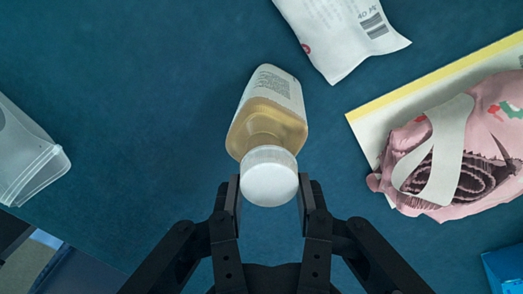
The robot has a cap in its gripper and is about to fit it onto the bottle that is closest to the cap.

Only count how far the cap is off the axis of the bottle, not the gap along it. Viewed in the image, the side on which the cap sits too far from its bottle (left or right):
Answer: Right
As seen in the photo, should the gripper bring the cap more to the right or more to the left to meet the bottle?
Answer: It should bring it more to the left.
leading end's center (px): (268, 168)
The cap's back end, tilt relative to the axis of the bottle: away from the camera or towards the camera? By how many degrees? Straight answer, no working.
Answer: away, 5°
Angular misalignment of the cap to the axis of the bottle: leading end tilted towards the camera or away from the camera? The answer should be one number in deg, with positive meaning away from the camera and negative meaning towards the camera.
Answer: -5
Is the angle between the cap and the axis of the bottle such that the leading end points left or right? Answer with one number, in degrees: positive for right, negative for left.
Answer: -4
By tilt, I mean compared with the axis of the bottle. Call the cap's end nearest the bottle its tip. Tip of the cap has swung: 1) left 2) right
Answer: 1
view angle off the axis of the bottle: 33°
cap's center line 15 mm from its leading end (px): (269, 183)
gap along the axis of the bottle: 7.6 mm
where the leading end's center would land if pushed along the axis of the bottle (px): (269, 162)
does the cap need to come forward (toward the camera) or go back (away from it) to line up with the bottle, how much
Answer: back, 4.8 mm
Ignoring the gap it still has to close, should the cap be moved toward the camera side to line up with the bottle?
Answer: No
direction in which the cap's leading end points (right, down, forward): [0.01, -0.56, 0.83]
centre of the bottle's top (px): (262, 167)
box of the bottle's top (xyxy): [239, 147, 285, 186]
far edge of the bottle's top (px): (260, 186)
